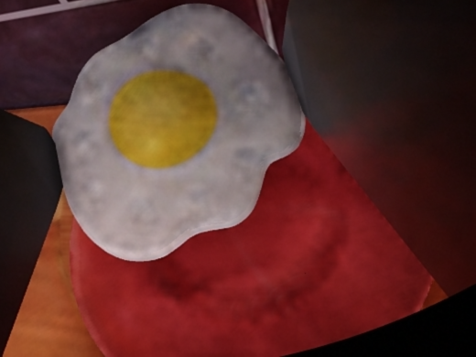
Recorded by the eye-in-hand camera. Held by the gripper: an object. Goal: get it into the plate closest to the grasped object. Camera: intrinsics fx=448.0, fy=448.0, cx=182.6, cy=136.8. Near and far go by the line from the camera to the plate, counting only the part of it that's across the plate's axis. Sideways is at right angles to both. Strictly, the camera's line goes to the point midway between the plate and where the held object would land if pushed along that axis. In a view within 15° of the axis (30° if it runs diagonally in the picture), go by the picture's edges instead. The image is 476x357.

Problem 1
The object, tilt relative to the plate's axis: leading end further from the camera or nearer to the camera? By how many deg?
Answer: 16.6 degrees further
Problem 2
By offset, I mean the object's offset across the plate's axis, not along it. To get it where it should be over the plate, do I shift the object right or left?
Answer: right
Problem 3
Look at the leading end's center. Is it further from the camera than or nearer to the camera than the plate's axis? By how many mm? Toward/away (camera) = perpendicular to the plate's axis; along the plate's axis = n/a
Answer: 11 mm further
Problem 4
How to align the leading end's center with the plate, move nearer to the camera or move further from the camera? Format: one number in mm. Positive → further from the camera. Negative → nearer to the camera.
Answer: -11
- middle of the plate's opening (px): (236, 205)
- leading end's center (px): (170, 126)
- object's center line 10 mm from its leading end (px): (159, 110)
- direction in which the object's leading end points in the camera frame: [0.21, 0.31, 0.93]
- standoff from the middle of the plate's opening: 28 mm
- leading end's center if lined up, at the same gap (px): (205, 150)
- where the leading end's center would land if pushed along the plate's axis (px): (206, 182)
